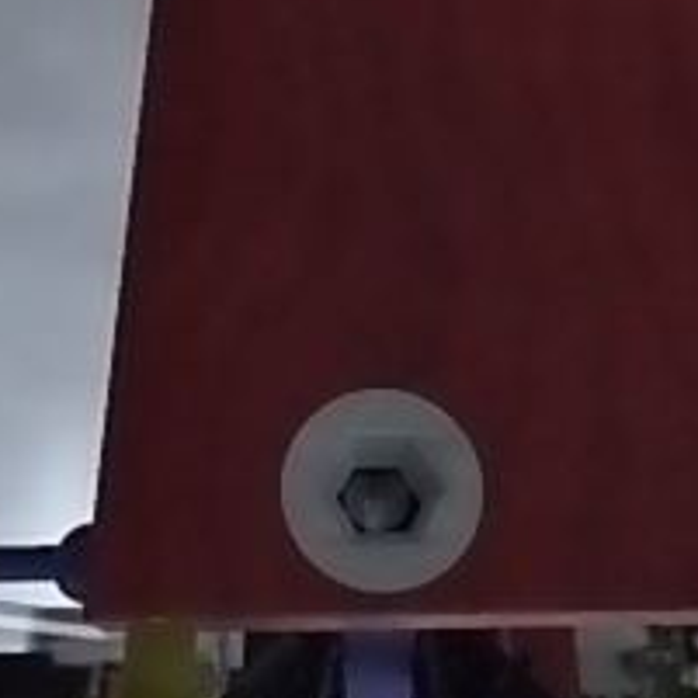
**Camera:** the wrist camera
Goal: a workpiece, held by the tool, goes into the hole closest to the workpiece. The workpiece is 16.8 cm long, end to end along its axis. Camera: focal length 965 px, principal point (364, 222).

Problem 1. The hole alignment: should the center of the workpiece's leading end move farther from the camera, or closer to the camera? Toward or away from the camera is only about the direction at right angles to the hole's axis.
closer
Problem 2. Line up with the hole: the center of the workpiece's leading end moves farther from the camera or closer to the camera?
closer
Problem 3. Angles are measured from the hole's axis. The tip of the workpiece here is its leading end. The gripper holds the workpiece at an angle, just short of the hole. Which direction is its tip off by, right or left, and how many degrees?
Left, 6 degrees
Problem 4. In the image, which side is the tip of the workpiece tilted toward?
Left
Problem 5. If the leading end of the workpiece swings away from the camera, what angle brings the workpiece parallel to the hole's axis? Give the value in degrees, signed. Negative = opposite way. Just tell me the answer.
-10
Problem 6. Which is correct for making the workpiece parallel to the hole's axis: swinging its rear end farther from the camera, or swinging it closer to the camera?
farther
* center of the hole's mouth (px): (376, 509)
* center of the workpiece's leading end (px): (376, 457)
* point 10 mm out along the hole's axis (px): (370, 536)
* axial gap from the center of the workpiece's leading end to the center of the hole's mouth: 1 mm
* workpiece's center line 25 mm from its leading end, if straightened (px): (363, 523)
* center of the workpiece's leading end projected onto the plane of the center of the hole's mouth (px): (377, 452)
